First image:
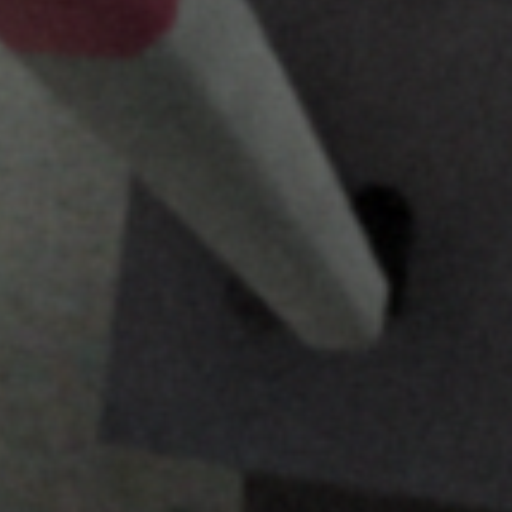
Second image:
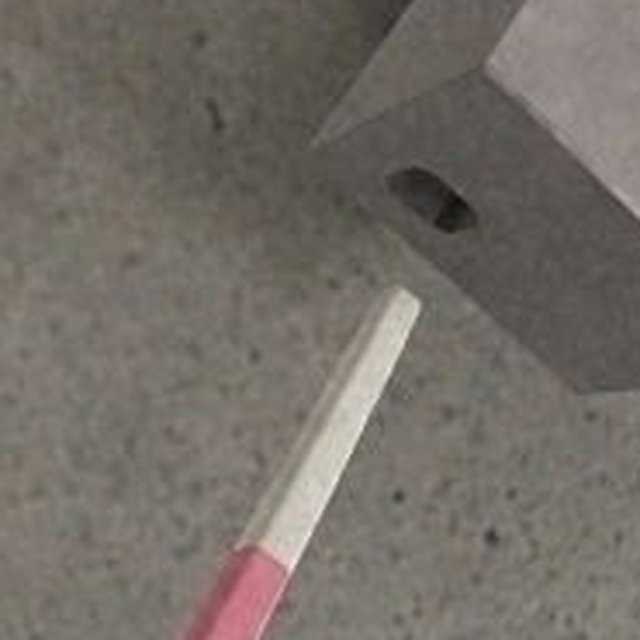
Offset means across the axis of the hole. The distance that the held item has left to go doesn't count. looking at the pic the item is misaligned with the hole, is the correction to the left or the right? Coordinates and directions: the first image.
to the left
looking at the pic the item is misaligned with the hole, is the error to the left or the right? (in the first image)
to the right
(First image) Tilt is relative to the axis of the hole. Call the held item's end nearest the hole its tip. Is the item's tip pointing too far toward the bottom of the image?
Yes
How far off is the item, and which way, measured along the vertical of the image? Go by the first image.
2.7 mm toward the bottom
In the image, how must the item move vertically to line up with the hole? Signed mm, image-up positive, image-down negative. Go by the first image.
+2.7 mm
